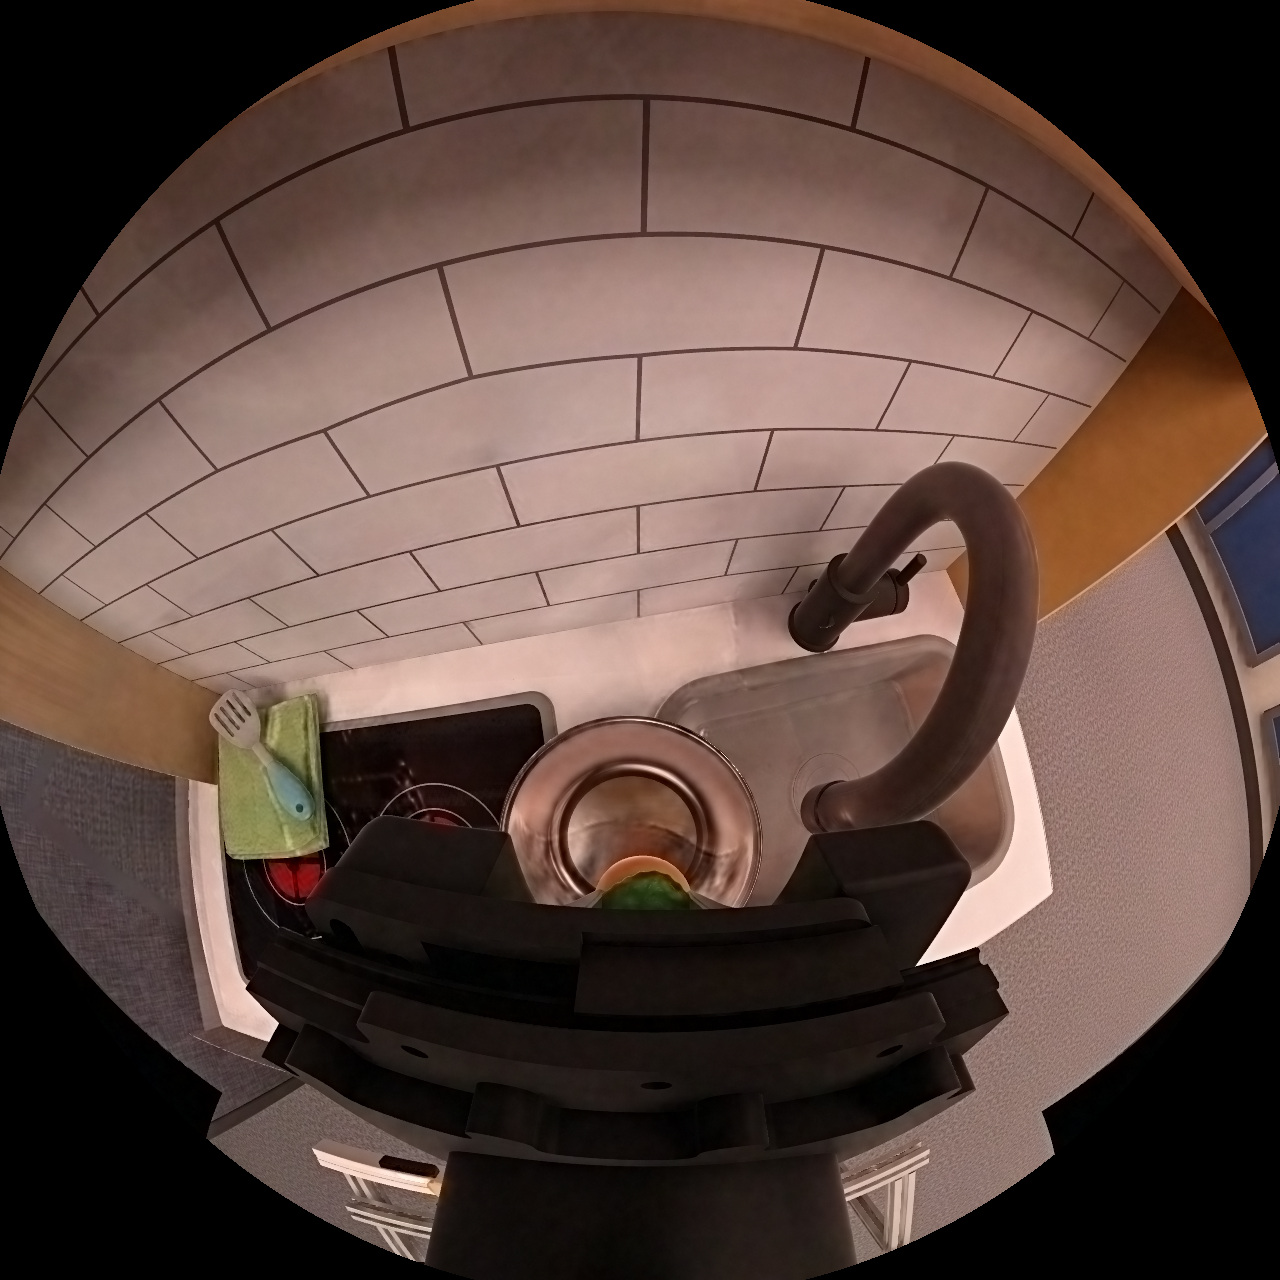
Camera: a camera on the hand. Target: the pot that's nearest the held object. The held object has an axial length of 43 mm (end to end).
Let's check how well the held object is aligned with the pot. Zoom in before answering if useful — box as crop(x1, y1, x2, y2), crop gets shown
crop(390, 680, 930, 1220)
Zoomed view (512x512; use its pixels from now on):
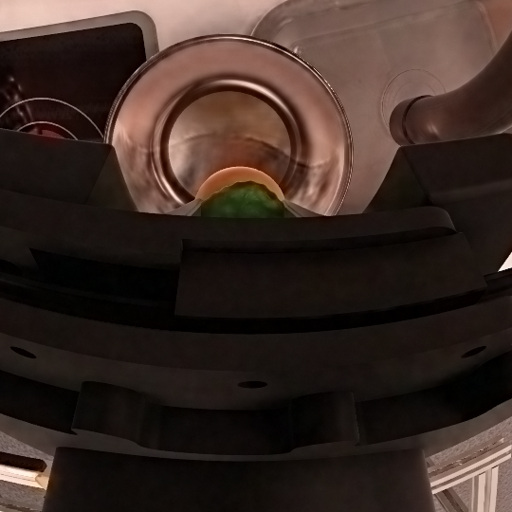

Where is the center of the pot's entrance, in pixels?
x=226, y=154

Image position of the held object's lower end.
x=239, y=207

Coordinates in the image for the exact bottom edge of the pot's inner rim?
x=226, y=268

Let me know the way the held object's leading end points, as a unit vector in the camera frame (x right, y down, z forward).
[0.01, 0.39, 0.92]

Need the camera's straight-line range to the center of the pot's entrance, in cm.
20.8 cm

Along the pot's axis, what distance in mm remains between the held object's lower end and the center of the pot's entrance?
Unclear from nearly end-on: about 9 to 30 mm. A look from the side would help.

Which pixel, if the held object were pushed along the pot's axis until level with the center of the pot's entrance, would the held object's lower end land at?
x=238, y=200

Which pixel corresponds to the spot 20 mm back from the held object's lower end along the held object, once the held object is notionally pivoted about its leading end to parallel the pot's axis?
x=240, y=216

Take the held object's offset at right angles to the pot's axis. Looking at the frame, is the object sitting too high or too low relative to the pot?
Too low

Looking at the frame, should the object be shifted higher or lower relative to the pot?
Higher

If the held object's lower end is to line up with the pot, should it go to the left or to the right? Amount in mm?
left, 5.6 mm

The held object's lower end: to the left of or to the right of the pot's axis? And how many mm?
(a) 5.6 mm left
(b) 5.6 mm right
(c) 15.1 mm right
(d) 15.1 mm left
b

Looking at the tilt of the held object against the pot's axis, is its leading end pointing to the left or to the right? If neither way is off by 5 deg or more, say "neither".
neither
